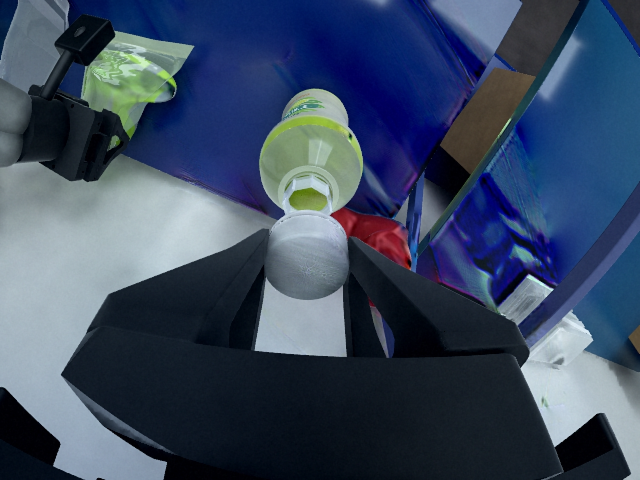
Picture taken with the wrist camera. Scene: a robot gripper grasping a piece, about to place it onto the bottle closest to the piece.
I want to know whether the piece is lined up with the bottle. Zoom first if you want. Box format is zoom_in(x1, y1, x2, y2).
zoom_in(240, 150, 390, 300)
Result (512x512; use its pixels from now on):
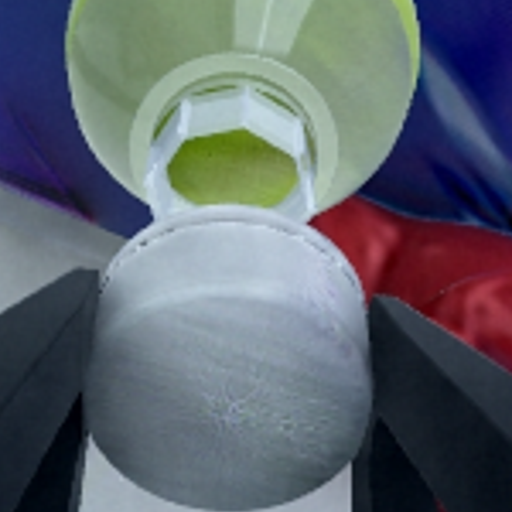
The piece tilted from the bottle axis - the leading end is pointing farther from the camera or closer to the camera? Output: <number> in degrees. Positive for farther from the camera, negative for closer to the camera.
-1
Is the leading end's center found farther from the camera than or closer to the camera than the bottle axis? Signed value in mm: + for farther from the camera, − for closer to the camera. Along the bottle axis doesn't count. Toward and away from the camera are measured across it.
-2.1
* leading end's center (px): (230, 322)
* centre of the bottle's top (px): (231, 197)
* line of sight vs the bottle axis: 28°
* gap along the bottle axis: 34.3 mm
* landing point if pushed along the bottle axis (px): (236, 184)
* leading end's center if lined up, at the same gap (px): (224, 337)
